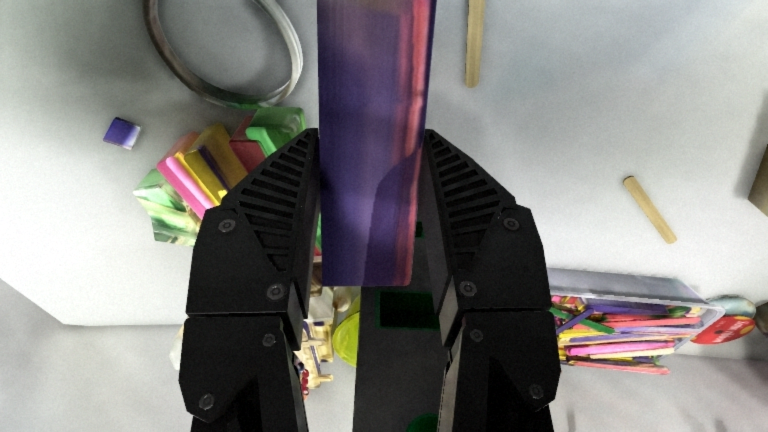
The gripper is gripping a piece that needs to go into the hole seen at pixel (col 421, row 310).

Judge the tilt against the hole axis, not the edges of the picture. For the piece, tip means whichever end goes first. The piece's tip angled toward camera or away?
toward
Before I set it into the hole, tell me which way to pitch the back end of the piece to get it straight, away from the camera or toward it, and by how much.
Toward the camera by 7°
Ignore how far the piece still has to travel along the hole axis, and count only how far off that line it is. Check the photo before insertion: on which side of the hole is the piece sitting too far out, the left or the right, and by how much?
The left, 30.6 mm
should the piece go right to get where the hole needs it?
yes
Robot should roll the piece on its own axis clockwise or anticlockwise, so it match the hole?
clockwise
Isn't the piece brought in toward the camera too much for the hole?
No
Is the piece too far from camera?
Yes
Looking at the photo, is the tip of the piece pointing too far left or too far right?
It's pointing too far right.
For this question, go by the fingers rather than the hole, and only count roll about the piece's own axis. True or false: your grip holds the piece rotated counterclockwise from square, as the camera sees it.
True
